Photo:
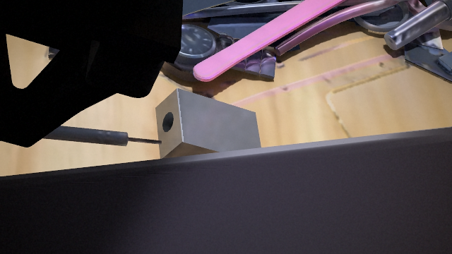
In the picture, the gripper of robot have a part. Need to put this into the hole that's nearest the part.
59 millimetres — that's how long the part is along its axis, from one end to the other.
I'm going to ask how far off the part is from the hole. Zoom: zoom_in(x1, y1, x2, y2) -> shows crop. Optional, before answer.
zoom_in(90, 100, 200, 210)
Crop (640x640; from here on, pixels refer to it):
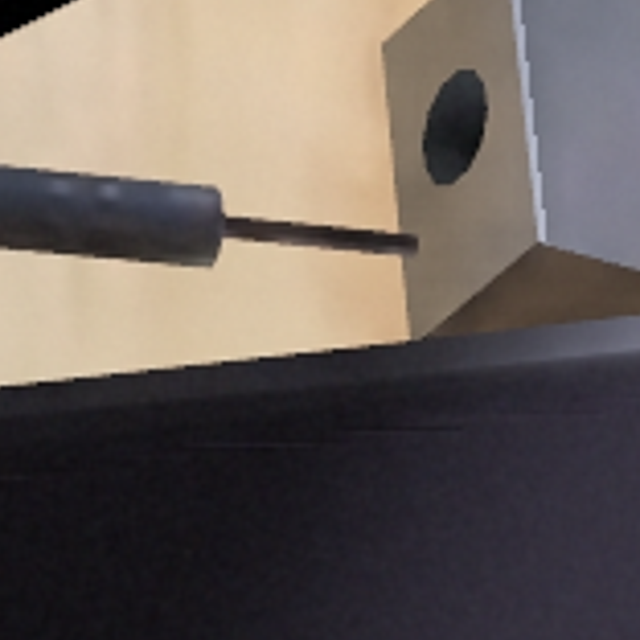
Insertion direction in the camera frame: [0.80, 0.23, 0.56]
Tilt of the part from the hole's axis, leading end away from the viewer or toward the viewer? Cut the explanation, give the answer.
Toward
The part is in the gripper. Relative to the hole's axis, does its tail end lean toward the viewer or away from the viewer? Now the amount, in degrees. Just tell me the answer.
Away, 12 degrees
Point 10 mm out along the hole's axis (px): [332, 92]
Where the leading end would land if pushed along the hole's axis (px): [432, 250]
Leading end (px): [414, 246]
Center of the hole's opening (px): [454, 127]
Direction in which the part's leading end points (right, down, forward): [0.92, 0.10, 0.38]
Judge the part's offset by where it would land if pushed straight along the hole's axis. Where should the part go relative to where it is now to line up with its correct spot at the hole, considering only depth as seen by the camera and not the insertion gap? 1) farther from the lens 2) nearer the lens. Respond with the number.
1
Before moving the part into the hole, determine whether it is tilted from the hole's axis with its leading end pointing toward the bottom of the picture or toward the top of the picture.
Up
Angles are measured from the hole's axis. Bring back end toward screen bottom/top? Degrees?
Toward screen top, 9°
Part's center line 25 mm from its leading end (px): [59, 211]
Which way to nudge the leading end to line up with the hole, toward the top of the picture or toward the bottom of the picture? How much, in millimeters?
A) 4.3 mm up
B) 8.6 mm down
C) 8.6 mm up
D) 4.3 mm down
C
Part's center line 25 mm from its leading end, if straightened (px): [97, 161]
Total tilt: 15 degrees
